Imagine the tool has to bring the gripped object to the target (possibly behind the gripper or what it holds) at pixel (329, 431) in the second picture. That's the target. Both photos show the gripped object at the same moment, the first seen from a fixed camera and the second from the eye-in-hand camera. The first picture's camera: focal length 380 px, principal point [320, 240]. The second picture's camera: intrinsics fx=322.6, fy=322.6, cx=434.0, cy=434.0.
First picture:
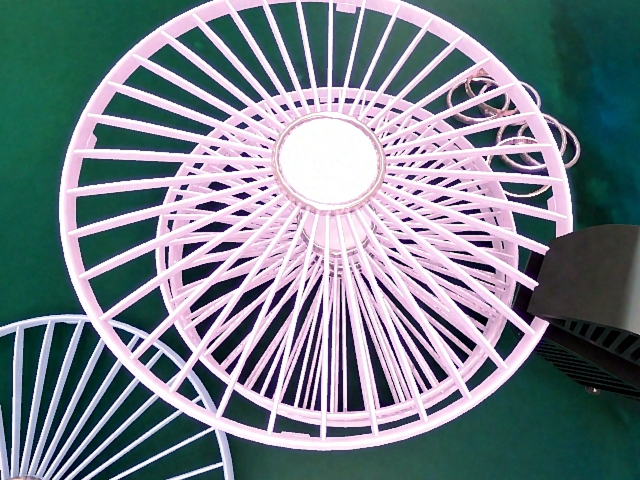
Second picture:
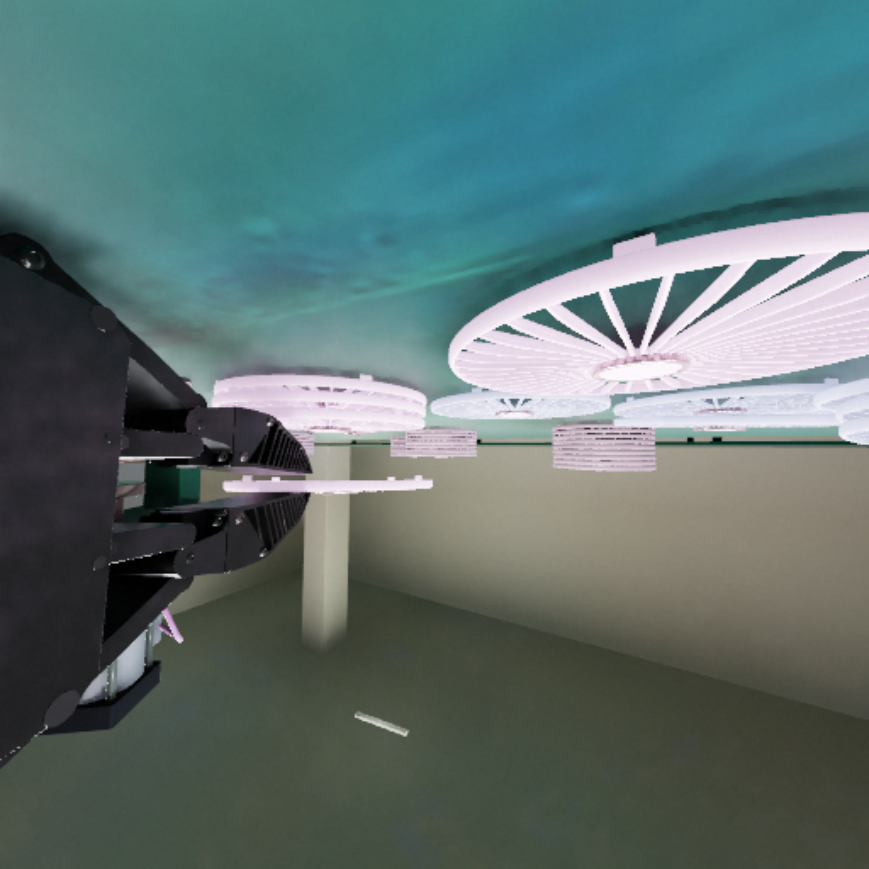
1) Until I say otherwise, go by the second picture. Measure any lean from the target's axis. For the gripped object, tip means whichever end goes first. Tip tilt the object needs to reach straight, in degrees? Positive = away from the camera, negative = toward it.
-5°
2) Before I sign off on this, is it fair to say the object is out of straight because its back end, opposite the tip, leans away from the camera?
No
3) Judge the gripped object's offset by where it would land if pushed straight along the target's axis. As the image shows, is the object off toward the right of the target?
Yes
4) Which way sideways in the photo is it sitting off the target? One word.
right
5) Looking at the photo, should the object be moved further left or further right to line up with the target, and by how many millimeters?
Further left, 6.7 mm
